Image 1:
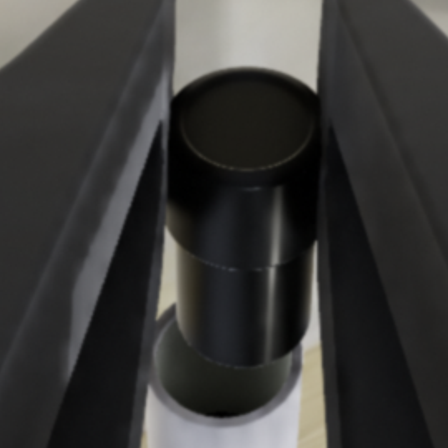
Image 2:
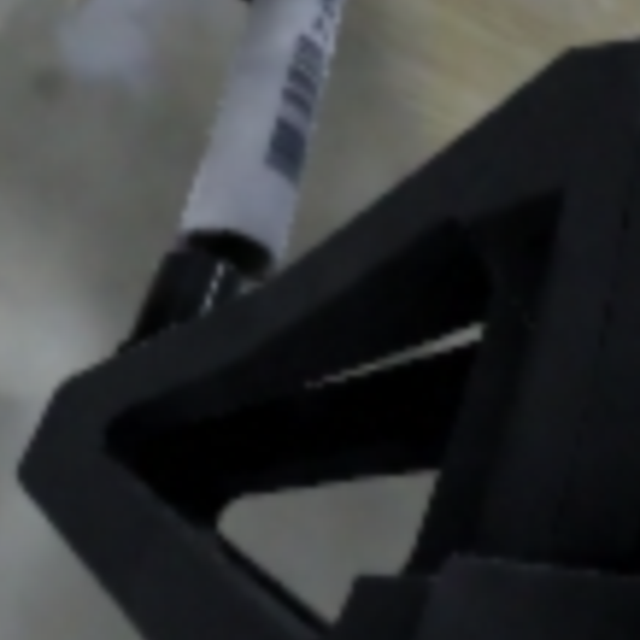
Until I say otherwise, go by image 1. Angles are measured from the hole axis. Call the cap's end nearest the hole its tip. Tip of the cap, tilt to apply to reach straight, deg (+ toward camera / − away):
-4°

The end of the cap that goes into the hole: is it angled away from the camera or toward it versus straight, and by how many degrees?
Toward the camera, 4°

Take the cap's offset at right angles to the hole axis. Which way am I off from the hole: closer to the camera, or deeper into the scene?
Deeper into the scene.

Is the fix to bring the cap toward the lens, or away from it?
Toward the lens, 2 mm.

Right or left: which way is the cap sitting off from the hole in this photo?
right

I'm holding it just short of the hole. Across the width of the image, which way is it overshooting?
To the right.
